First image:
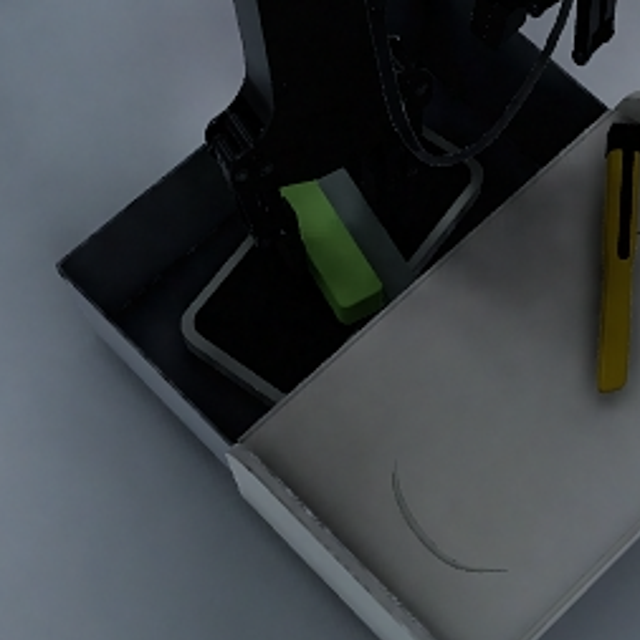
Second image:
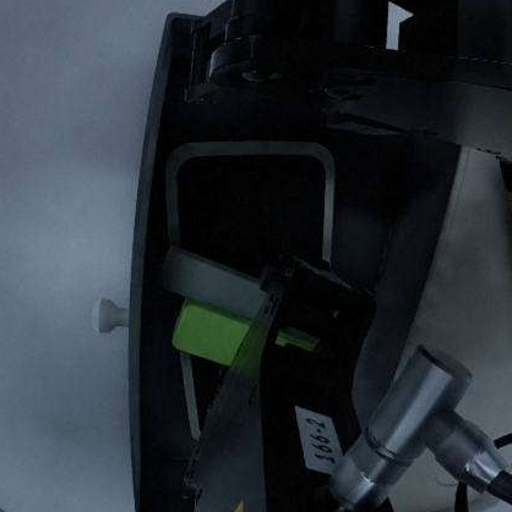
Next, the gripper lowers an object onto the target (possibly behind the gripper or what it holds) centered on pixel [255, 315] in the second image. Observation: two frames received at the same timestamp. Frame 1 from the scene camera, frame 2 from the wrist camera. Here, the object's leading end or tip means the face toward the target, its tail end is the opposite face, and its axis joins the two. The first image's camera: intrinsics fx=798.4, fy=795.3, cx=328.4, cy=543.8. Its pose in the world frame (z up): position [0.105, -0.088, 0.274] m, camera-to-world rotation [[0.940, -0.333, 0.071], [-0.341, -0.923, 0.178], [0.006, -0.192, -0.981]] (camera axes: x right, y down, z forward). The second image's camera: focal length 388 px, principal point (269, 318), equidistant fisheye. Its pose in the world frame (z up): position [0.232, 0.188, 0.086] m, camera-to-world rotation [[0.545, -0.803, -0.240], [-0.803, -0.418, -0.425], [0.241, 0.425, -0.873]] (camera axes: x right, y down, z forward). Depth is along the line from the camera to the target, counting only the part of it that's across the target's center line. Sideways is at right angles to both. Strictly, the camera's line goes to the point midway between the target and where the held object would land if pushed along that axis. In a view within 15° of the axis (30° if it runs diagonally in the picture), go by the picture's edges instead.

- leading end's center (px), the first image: (336, 239)
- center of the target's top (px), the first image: (335, 246)
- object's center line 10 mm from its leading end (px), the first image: (335, 226)
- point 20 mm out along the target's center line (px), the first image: (336, 222)
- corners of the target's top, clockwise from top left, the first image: (369, 89), (494, 168), (298, 419), (169, 328)
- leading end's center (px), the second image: (259, 322)
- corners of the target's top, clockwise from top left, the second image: (162, 143), (337, 142), (317, 428), (193, 448)
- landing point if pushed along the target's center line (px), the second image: (256, 316)
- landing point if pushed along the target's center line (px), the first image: (335, 248)

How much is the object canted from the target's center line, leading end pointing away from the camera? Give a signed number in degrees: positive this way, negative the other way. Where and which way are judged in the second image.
4

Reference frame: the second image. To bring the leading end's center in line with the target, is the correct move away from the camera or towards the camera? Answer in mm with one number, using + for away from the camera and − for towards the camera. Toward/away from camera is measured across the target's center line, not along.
-0.8
